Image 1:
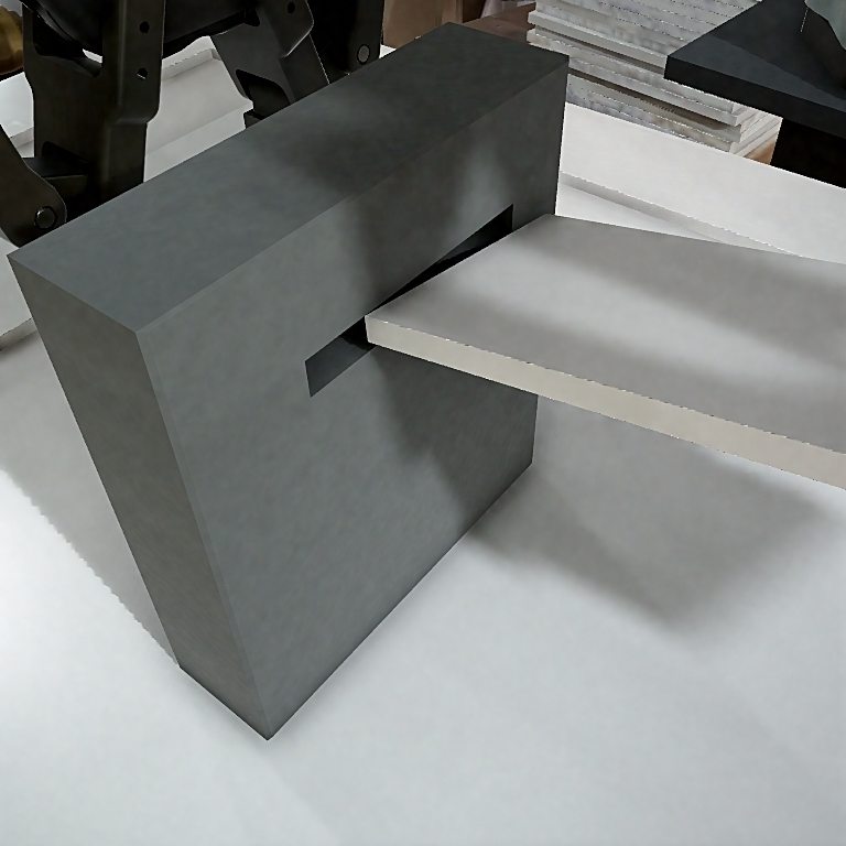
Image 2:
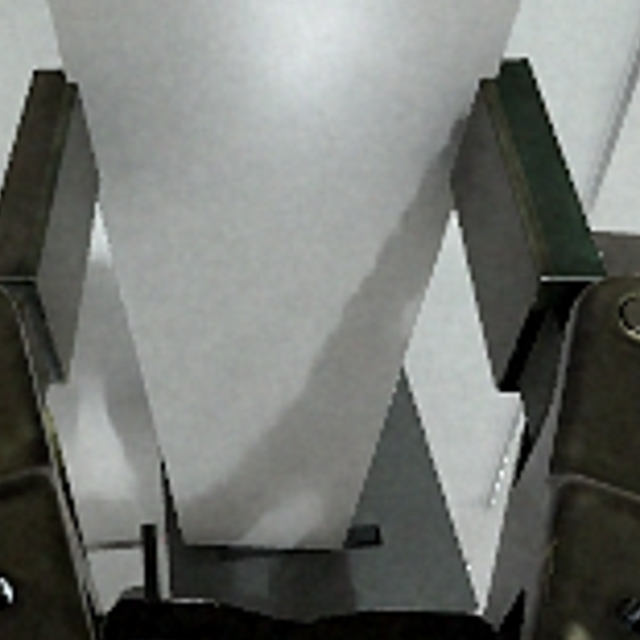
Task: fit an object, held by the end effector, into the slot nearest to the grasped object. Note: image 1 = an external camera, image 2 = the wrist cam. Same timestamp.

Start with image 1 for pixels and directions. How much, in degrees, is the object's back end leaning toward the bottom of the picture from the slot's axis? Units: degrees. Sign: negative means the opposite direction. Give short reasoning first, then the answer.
Leading end at (465, 271)
50 mm back along its center line: (727, 331)
If it were straight, that would be at (718, 382)
The difference has a component of 48.3 px toward the top of the picture
At about 6.58 px/mm, that's 48.3 / 6.58 = 7.3 mm
Its back end leans asin(7.3 / 50) = 8° that way, so its leading end points toward the bottom of the picture
Answer: -8

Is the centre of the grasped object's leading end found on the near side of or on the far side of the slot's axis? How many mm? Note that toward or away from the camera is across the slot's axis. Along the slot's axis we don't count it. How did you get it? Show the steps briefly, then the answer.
Image 1: leading end at (465, 271), slot at (420, 292)
Image 2: leading end at (262, 539), slot at (298, 543)
Let g be the gap along the axis, d the offset away from image 1's camera, and s the offset downward in image 1
s ≈ -6.7 mm
In image 1 it looks 6.0 mm out along the axis: 0.86 g + 0.51 d + 0.01 s = 6.0
In image 2 it looks -12.1 mm across the axis (right is positive): -0.85 d + 0.52 s = -12.1
Solving: g = 1.0 mm, d = 10.1 mm
Answer: Far side, 10.1 mm

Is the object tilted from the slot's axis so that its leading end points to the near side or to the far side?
Far side

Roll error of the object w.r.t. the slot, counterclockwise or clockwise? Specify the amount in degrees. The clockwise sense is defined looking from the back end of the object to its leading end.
Clockwise, 8 degrees

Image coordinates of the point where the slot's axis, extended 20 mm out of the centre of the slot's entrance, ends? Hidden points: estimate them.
(514, 336)

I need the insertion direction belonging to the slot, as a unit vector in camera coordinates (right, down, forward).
[-0.78, -0.43, 0.45]

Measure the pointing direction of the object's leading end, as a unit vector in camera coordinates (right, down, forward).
[-0.77, -0.28, 0.58]

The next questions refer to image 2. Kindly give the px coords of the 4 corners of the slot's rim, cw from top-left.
(214, 540), (378, 524), (383, 545), (217, 562)

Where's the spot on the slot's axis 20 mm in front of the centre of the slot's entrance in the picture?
(299, 515)

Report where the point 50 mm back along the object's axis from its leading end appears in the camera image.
(264, 496)

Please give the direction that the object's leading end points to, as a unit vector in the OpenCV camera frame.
[0.10, 0.55, 0.83]

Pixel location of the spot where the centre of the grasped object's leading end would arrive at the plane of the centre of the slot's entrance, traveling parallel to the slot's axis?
(262, 541)

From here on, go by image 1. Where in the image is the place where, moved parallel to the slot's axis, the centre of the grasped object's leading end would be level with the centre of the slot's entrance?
(460, 269)

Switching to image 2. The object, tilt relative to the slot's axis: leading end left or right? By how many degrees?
Left, 1 degree
